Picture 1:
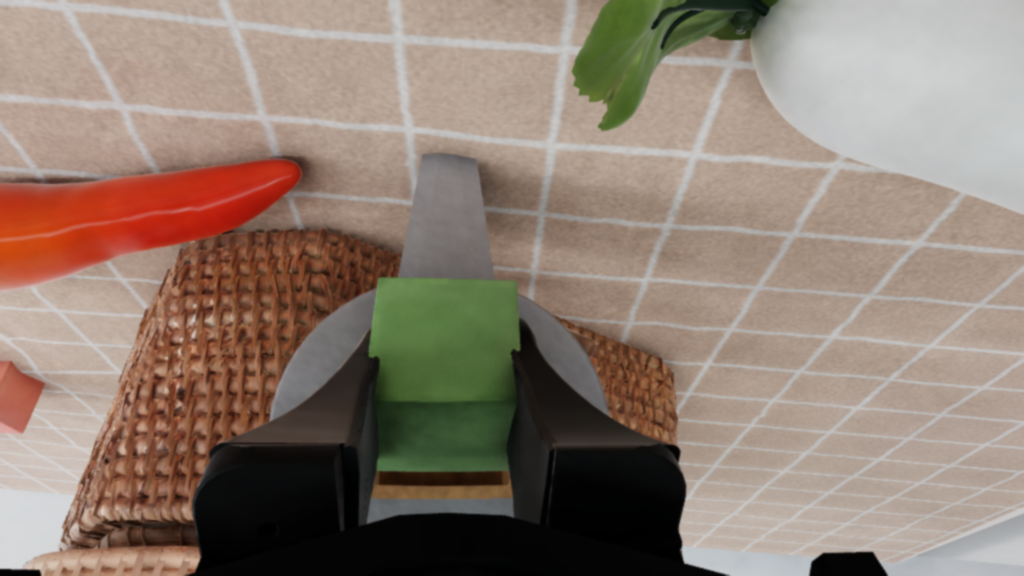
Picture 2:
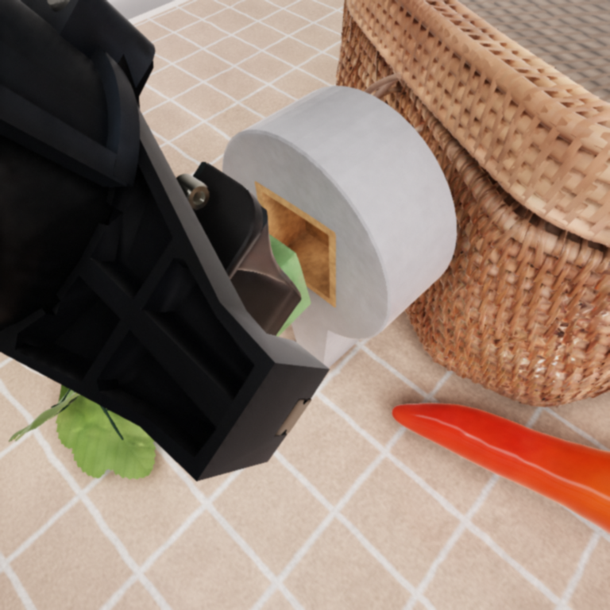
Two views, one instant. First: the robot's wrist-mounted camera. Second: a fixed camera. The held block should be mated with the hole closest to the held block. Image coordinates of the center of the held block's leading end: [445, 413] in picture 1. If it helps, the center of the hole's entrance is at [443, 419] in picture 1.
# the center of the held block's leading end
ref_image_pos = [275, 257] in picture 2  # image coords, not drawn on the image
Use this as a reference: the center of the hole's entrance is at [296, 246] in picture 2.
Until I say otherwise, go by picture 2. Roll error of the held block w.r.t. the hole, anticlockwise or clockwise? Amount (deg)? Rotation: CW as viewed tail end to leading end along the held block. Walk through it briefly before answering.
Across its leading end, its midline runs from [246, 237] to [305, 279]
Matched to the hole, that would run from [246, 237] to [305, 279]
So it's rolled about 0°
Answer: 0°

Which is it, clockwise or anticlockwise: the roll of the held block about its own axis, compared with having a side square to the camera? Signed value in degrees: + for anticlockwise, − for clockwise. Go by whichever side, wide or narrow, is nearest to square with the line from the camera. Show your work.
Across its leading end, its midline runs from [246, 237] to [305, 279]
Square to the camera, that would run from [244, 225] to [304, 288]
So it's rolled about 36° anticlockwise
Answer: 36

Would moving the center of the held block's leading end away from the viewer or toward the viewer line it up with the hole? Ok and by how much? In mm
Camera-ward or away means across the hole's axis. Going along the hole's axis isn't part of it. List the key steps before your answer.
Picture 2: leading end at [275, 257], hole at [296, 246]
Picture 1: leading end at [445, 413], hole at [443, 419]
Let g be the gap along the axis, d the offset away from picture 2's camera, and s the offset downward in picture 2
s ≈ -1.7 mm
In picture 2 it looks 9.1 mm out along the axis: 0.9 g + 0.44 d = 9.1
In picture 1 it looks 0.5 mm across the axis (right is positive): 0.6 d - 0.8 s = 0.5
Solving: g = 10.8 mm, d = -1.4 mm
Answer: Away, 1.4 mm

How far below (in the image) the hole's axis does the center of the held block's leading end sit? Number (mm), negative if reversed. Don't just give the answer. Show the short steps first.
Leading end at [275, 257], hole at [296, 246]
Gap along the axis ≈ 10.9 mm
Pushed straight in, it lands at [295, 242]
Its miss has a component of 4.4 px toward the top of the picture
Scale that way ≈ 2.54 px/mm
Offset = 4.4 / 2.54 = 1.7 mm
Answer: -1.7

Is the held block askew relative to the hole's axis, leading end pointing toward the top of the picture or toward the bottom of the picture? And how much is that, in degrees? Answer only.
Up, 7°

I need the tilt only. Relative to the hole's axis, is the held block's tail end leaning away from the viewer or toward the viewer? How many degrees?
Away, 7°

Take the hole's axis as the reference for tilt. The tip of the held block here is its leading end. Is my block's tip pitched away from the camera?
No.
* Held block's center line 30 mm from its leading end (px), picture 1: [446, 346]
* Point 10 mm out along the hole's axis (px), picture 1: [444, 406]
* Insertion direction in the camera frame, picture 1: [-0.10, 0.51, 0.86]
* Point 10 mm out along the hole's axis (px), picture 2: [278, 260]
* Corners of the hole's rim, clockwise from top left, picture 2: [260, 190], [328, 234], [330, 299], [272, 256]
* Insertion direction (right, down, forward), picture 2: [0.72, -0.58, 0.38]
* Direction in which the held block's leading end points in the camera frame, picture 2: [0.68, -0.69, 0.25]
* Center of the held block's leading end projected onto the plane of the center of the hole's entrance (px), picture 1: [445, 427]
